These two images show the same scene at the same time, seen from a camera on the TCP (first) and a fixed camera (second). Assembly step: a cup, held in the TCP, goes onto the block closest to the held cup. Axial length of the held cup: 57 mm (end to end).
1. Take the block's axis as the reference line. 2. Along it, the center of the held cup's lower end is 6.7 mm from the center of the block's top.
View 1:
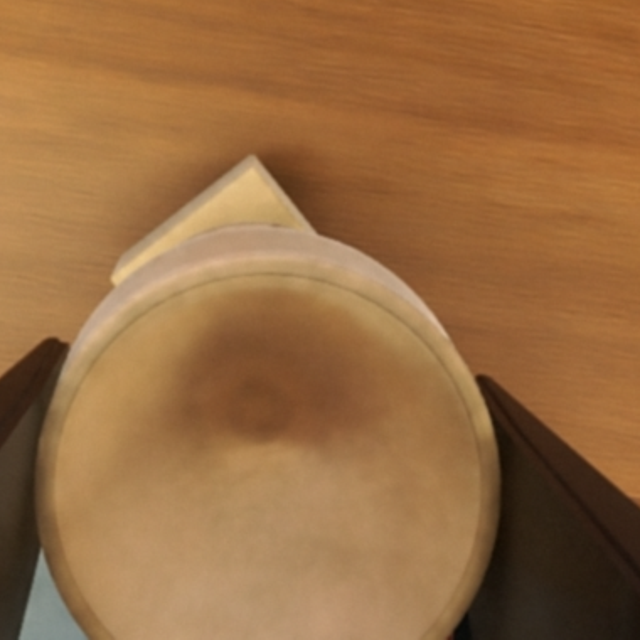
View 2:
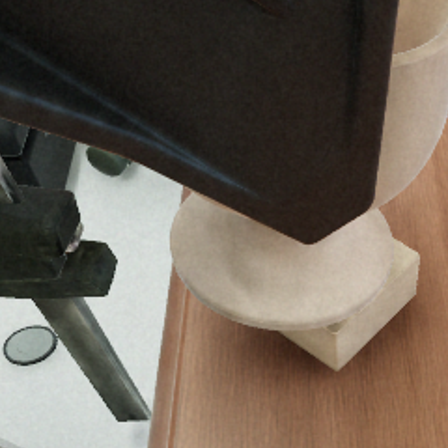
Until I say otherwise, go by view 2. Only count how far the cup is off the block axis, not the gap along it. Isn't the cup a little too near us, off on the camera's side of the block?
Yes
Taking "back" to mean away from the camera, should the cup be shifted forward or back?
back
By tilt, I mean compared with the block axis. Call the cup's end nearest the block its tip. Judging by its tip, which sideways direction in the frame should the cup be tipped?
Right
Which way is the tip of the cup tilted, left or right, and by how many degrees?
Left, 5 degrees
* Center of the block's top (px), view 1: (236, 293)
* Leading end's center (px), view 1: (252, 357)
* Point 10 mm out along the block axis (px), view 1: (236, 310)
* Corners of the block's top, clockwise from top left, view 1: (106, 278), (253, 163), (367, 307), (220, 419)
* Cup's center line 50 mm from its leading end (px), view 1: (264, 468)
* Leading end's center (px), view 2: (287, 249)
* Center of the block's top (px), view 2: (327, 257)
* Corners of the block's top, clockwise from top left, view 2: (224, 260), (321, 190), (422, 253), (335, 335)
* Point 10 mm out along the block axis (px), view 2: (326, 224)
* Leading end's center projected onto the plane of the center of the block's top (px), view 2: (290, 270)
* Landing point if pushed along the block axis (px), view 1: (252, 343)
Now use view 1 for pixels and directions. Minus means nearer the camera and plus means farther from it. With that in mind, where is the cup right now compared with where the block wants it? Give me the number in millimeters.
+8 mm
